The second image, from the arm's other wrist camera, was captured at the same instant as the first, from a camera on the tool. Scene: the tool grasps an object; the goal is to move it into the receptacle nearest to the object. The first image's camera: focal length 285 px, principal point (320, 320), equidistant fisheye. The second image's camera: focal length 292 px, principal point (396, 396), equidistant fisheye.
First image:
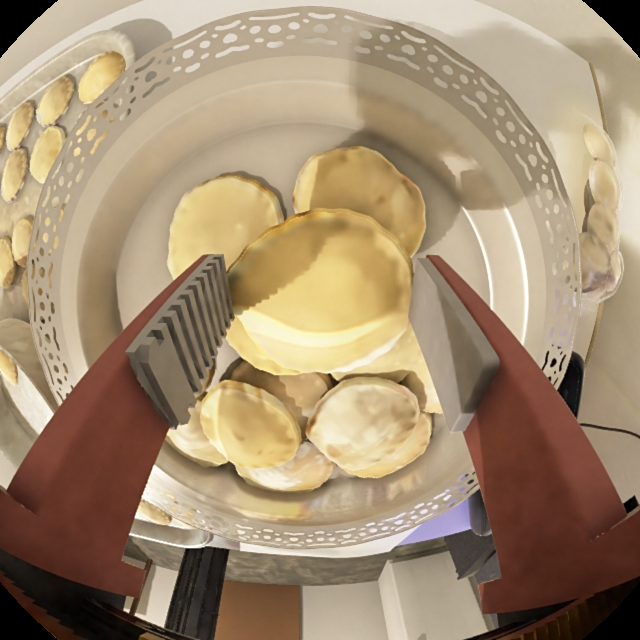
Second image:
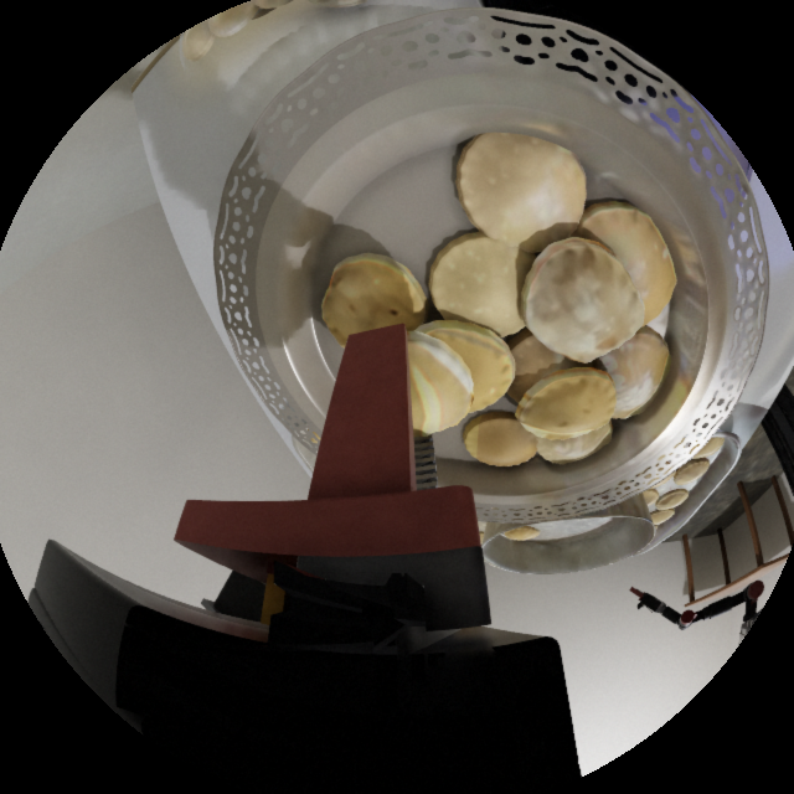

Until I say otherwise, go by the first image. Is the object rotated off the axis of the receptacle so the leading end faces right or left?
Right
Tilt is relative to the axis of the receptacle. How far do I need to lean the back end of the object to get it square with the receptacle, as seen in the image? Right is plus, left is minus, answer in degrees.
4°
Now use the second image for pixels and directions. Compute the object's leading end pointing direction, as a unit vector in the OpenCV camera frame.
[0.18, -0.72, 0.67]
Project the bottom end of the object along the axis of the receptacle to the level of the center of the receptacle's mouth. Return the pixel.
(422, 361)
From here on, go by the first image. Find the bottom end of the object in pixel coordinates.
(319, 298)
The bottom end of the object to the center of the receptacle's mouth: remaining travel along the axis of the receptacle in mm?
20.3 mm
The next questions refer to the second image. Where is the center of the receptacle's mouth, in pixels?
(472, 372)
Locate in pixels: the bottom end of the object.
(411, 390)
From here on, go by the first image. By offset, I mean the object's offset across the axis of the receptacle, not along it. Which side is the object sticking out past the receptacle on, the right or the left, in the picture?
right
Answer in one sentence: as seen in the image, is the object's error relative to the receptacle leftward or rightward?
Its error is rightward.
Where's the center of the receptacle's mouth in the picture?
(300, 342)
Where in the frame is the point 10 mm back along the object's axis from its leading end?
(317, 310)
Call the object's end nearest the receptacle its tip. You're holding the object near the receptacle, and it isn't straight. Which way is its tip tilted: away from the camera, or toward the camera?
toward
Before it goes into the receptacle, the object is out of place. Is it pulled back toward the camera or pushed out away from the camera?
Pulled back
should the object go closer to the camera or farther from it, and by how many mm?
farther from the camera, 22.2 mm
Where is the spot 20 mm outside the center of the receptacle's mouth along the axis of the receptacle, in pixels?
(298, 367)
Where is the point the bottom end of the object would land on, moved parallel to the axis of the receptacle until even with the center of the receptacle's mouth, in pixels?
(317, 284)
